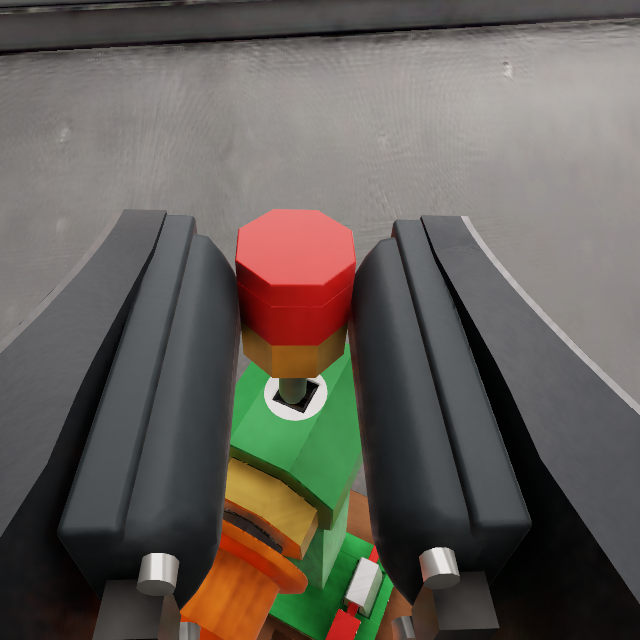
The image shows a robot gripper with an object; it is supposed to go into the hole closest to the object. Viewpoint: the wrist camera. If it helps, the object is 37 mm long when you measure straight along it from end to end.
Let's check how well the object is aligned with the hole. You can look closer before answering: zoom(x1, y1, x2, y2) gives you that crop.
zoom(150, 230, 410, 490)
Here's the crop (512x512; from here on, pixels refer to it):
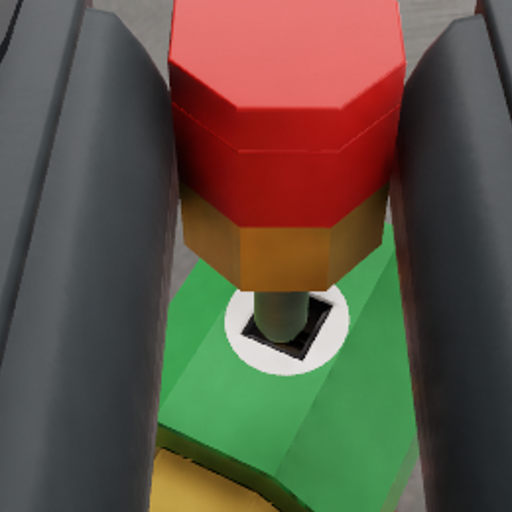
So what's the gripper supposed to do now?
Swing the object's rear end 3.5 deg to the left and 3.7 deg toward the viewer, pivoting on its lower end. Shift the object 1 mm to the right and 5 mm away from the viewer. Then guide it straight in.
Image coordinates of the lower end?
[280, 328]
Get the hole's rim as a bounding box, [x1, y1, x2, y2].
[244, 282, 330, 356]
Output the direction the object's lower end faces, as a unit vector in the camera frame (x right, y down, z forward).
[-0.05, 0.67, 0.74]
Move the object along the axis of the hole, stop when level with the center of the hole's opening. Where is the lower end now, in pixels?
[283, 365]
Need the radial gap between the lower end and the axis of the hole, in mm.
5
